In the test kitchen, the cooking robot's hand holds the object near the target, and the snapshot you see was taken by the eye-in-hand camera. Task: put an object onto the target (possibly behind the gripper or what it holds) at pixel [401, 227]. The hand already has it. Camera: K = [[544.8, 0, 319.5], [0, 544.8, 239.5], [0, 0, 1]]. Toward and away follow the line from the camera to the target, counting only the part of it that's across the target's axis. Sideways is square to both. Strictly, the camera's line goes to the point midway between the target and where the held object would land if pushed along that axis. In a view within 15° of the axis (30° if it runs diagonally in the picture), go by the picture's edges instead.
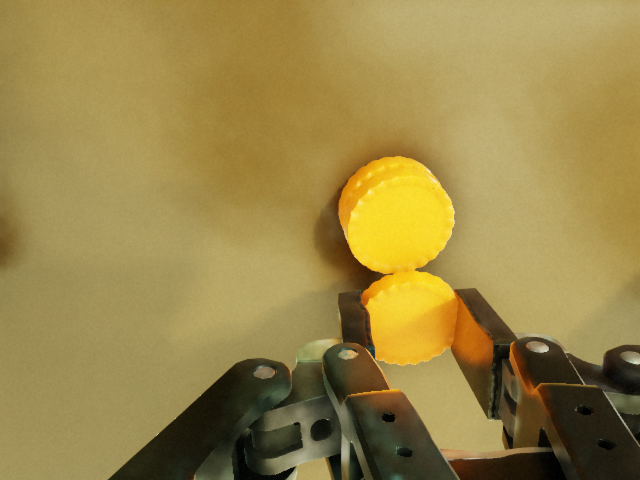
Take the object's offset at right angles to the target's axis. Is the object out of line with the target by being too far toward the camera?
No
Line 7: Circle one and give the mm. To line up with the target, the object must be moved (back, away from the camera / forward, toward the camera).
Forward, toward the camera, 26.3 mm
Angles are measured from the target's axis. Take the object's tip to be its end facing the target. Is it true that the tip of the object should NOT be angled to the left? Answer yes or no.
no
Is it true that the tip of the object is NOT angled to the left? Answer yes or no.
yes
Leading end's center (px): [405, 312]
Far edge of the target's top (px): [422, 267]
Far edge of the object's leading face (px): [425, 346]
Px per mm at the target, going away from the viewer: 2.9
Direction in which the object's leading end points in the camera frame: [-0.03, -0.51, 0.86]
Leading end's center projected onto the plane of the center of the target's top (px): [403, 307]
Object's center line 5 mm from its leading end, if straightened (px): [410, 322]
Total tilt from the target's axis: 7.4°
